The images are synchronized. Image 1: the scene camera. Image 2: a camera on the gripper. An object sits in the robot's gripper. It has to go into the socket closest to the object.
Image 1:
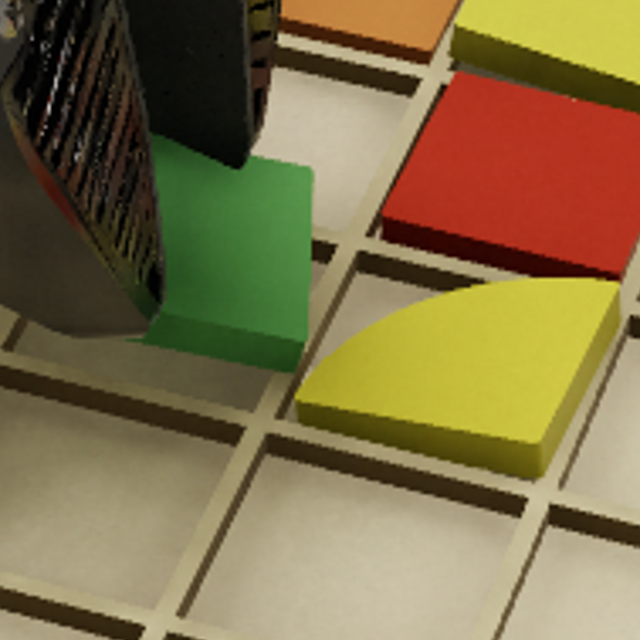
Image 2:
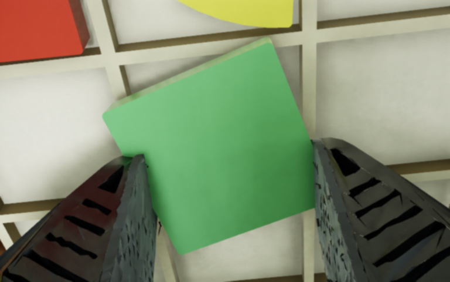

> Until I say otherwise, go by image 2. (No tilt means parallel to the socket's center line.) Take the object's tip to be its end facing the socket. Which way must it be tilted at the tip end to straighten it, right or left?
left

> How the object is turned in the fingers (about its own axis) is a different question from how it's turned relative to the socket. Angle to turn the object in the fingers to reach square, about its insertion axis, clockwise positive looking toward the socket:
+18°

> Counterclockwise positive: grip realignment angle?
-18°

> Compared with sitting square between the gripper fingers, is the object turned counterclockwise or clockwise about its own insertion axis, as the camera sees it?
Counterclockwise

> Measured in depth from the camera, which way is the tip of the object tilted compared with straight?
Away from the camera

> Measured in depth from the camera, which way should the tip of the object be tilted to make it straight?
Toward the camera

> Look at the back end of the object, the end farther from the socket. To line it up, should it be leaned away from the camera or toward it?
Away

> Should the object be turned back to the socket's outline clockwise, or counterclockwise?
clockwise

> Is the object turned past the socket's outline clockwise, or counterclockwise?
counterclockwise
